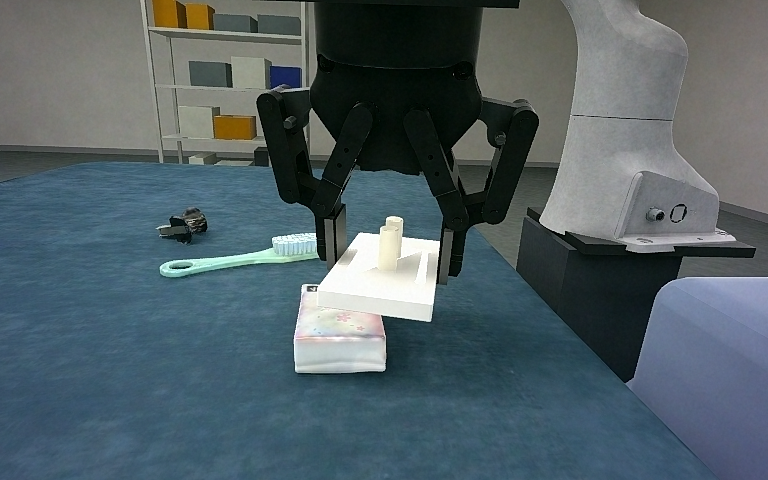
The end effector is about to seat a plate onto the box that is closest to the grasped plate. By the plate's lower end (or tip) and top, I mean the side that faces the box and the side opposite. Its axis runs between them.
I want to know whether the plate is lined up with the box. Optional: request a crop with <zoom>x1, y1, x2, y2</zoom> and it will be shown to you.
<zoom>250, 160, 550, 460</zoom>
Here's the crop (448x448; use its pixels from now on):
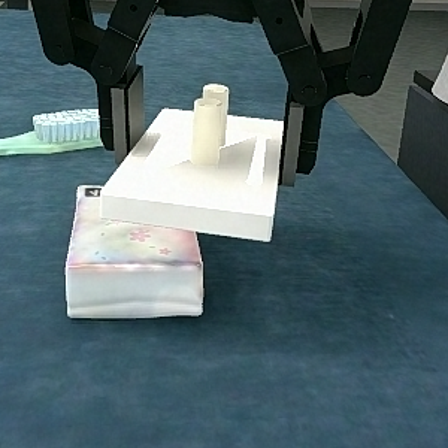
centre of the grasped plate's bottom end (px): (206,174)
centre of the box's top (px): (133,219)
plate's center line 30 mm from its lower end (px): (210,104)
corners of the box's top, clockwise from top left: (78,184), (187,184), (203,263), (62,266)
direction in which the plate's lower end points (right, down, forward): [-0.06, 0.95, 0.32]
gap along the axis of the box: 25 mm
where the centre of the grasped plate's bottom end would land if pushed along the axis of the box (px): (203,228)
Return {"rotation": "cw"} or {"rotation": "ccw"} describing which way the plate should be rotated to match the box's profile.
{"rotation": "ccw"}
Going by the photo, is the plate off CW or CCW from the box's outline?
It's off 16° CW.
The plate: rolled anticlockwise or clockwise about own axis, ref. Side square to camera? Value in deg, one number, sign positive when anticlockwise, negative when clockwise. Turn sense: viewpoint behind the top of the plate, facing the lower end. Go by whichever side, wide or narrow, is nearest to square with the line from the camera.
-8
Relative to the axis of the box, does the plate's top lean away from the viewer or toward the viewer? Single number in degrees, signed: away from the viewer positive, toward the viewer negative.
-1
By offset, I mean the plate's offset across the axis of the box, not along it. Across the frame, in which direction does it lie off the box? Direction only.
right
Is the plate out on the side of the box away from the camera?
No
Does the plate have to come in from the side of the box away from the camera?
No
